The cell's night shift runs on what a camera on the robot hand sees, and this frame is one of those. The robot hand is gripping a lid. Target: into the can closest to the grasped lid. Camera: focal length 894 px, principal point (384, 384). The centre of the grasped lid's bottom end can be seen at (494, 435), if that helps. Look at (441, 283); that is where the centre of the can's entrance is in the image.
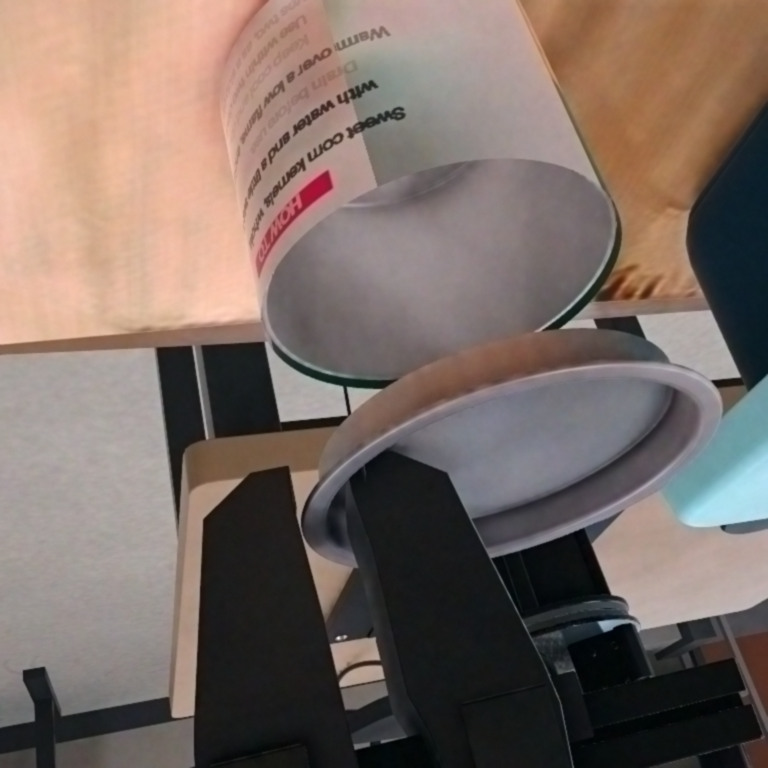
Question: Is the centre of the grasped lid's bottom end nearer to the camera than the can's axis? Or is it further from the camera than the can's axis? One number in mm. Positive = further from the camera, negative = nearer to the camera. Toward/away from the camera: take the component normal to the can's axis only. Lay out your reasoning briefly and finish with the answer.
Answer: Leading end at (494, 435), can at (441, 283)
Gap along the axis ≈ 33.3 mm
Pushed straight in, it lands at (439, 267)
Its miss has a component of 15.6 px nearer to the camera
Scale that way ≈ 3.21 px/mm
Offset = 15.6 / 3.21 = 4.9 mm
=> -4.9
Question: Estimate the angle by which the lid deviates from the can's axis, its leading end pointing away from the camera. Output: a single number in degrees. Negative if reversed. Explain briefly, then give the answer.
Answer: Leading end at (494, 435)
10 mm back along its center line: (513, 493)
If it were straight, that would be at (512, 493)
The difference has a component of 0.2 px nearer to the camera
At about 2.27 px/mm, that's 0.2 / 2.27 = 0.1 mm
Its back end leans asin(0.1 / 10) = 1° that way, so its leading end points further from the camera
=> 1
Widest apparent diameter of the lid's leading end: 370 px
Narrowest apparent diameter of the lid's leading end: 156 px
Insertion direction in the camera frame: [-0.22, -0.85, 0.48]
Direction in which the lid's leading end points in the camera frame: [-0.23, -0.84, 0.49]
